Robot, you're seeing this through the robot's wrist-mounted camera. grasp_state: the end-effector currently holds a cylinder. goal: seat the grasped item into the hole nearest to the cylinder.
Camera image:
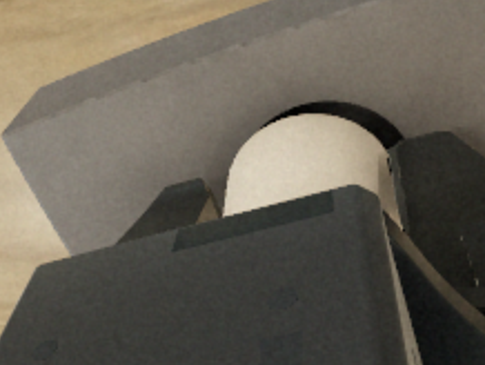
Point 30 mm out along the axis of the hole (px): (335, 283)
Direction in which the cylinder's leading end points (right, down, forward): [-0.07, -0.53, 0.84]
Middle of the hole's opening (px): (326, 182)
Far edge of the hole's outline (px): (330, 254)

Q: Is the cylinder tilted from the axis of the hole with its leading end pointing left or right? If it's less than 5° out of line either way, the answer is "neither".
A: neither

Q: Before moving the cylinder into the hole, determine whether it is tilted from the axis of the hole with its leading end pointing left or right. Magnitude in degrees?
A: 0°
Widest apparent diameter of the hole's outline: 178 px
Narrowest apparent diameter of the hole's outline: 151 px

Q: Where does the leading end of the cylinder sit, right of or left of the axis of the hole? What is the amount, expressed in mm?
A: 2.8 mm left
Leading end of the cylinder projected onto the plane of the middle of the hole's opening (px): (311, 182)
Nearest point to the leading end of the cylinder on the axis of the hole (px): (327, 187)

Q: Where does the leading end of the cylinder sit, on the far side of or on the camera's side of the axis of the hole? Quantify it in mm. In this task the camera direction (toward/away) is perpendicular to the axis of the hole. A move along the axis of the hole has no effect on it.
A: 0.2 mm to the camera's side
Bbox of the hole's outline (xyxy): [237, 101, 415, 253]
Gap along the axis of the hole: 1.9 mm
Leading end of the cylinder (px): (311, 187)
